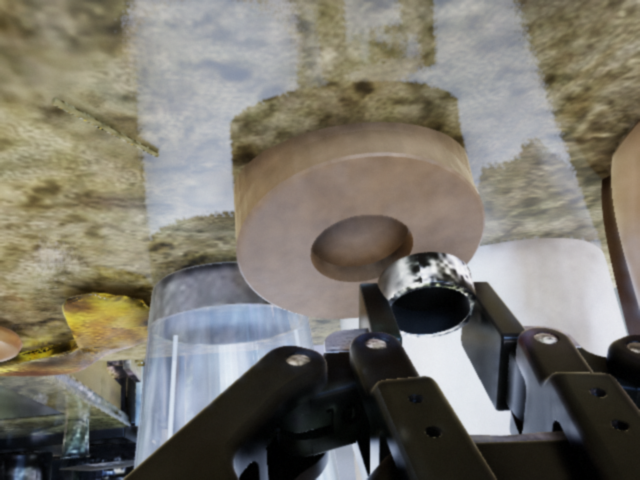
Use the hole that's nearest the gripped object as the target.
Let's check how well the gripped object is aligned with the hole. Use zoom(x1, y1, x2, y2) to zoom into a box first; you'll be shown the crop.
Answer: zoom(260, 50, 640, 430)
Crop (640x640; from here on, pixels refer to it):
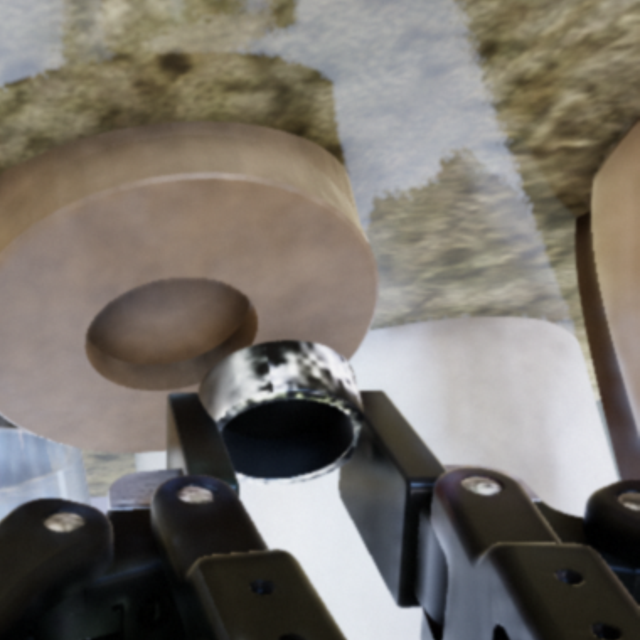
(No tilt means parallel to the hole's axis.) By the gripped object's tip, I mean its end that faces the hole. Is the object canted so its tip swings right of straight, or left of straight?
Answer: Right
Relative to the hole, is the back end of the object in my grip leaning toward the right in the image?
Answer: No
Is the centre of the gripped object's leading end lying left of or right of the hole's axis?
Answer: Right
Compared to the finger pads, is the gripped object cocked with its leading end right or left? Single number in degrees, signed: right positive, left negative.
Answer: 0
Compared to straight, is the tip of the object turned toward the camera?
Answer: No
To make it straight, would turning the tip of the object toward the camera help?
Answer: Yes
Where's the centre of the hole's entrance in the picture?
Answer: (171, 337)
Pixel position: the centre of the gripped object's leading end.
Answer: (275, 390)
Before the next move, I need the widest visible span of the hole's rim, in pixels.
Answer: 175 px
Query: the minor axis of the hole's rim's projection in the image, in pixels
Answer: 110 px
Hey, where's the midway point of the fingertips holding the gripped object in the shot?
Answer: (272, 439)
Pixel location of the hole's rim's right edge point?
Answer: (257, 316)
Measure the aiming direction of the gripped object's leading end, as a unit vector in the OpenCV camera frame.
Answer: [-0.02, -0.74, 0.67]
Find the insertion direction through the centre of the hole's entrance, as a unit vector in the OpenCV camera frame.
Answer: [-0.11, -0.75, 0.65]
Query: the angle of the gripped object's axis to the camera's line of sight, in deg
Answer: 53°
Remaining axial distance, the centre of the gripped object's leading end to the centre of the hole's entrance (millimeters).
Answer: 15.7 mm
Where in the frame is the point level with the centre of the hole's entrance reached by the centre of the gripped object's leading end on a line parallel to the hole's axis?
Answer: (256, 324)
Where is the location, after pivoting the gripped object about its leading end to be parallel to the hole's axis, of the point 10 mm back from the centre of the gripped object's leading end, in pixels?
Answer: (289, 436)
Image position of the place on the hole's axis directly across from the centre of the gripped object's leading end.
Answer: (186, 404)
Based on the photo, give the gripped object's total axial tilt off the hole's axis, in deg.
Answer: 6°
